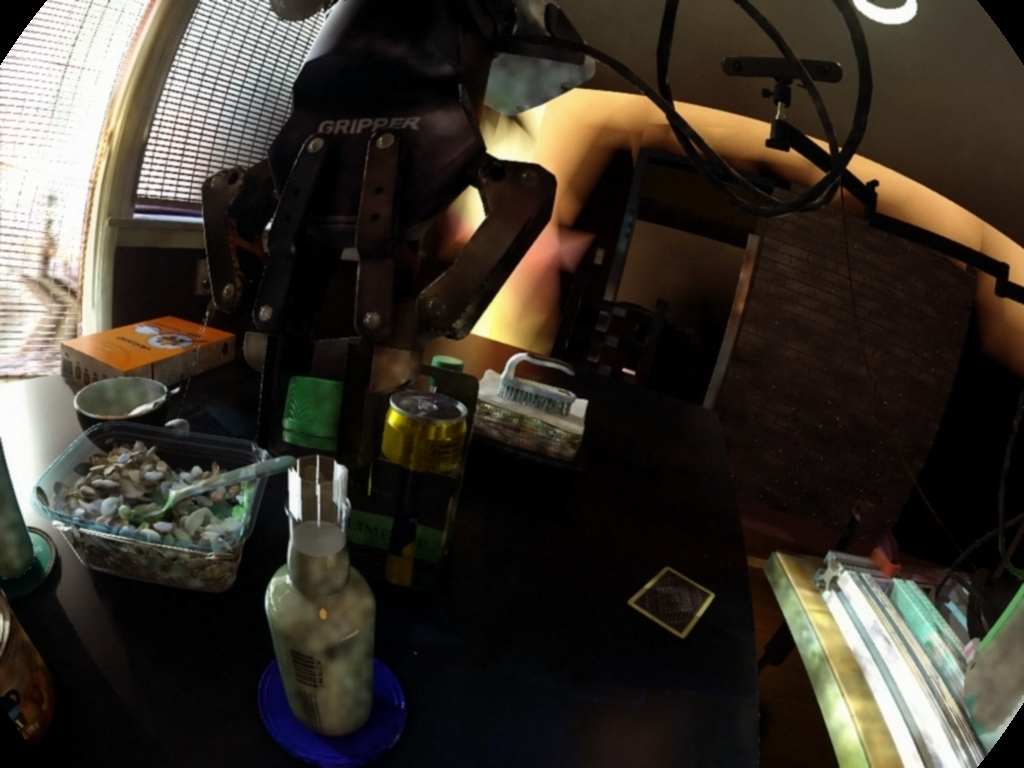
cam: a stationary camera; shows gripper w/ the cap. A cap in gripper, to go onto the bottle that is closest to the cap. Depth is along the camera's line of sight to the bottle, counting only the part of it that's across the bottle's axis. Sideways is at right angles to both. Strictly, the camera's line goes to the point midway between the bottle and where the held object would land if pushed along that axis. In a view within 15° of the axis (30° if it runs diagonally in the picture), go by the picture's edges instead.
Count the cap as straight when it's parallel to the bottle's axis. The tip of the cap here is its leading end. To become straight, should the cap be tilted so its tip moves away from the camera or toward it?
It should be tilted so its tip moves away from the camera.

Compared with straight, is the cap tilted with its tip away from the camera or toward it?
It's tilted with its tip toward the camera.

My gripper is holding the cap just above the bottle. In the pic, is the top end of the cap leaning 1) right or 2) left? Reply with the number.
1

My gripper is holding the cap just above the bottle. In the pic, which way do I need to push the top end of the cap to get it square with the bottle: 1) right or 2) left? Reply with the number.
2

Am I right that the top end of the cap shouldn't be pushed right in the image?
Yes
